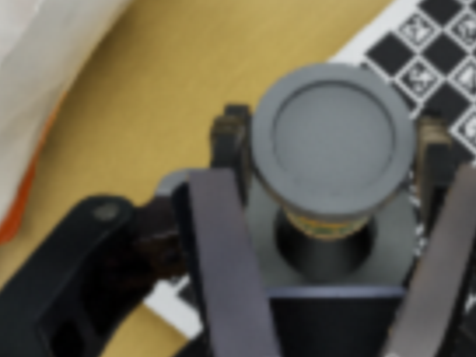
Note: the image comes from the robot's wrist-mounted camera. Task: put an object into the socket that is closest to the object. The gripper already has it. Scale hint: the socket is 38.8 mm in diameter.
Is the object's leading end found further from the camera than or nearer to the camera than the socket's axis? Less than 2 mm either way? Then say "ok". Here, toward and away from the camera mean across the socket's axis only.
further
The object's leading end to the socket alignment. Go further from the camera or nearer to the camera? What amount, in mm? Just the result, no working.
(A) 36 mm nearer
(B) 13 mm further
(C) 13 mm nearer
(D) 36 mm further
C
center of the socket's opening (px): x=325, y=228
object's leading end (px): x=329, y=194
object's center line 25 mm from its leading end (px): x=331, y=171
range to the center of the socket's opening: 22.0 cm
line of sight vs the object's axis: 18°
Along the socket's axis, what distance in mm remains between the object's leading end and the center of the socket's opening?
Hard to tell from nearly end-on: about 0 to 10 mm. A side view would help.
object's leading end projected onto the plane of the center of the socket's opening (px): x=328, y=195
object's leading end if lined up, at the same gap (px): x=326, y=227
